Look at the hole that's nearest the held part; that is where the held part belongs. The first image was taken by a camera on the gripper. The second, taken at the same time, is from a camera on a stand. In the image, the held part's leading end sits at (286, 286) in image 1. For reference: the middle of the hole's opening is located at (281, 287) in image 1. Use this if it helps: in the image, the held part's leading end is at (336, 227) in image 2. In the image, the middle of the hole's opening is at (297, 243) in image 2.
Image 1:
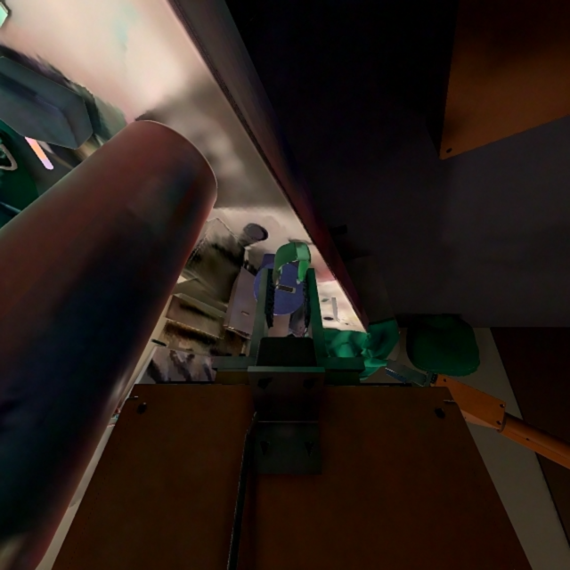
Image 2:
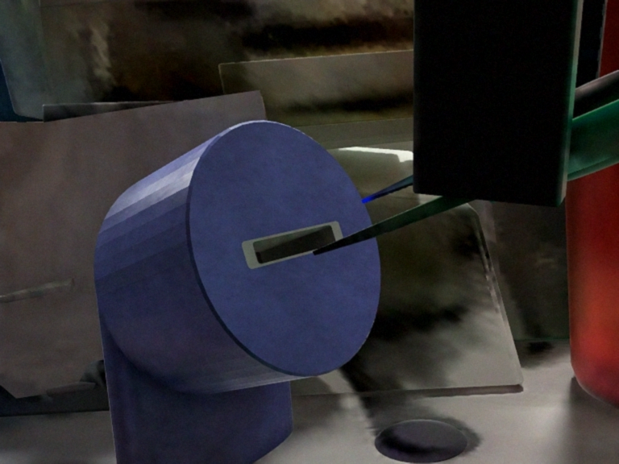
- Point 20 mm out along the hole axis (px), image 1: (282, 284)
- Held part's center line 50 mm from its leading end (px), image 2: (552, 138)
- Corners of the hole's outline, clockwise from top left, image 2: (251, 242), (330, 224), (336, 243), (258, 264)
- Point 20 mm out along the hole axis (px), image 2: (358, 220)
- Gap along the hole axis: 17.2 mm
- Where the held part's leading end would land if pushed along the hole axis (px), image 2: (284, 246)
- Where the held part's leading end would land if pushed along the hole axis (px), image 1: (284, 288)

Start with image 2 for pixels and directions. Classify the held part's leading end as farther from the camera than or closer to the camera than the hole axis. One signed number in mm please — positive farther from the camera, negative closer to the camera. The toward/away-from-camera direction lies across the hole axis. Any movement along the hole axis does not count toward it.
-4.4

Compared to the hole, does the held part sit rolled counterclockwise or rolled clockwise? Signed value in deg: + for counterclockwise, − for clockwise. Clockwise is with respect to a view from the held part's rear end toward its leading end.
+21

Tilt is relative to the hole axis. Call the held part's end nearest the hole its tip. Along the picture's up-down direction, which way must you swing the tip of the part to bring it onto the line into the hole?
Upward

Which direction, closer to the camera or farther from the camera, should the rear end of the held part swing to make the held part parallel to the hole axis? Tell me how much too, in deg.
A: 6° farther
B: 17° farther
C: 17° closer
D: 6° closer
D

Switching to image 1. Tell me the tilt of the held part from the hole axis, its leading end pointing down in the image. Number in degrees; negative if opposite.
-1

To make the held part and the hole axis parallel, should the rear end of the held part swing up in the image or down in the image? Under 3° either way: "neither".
neither
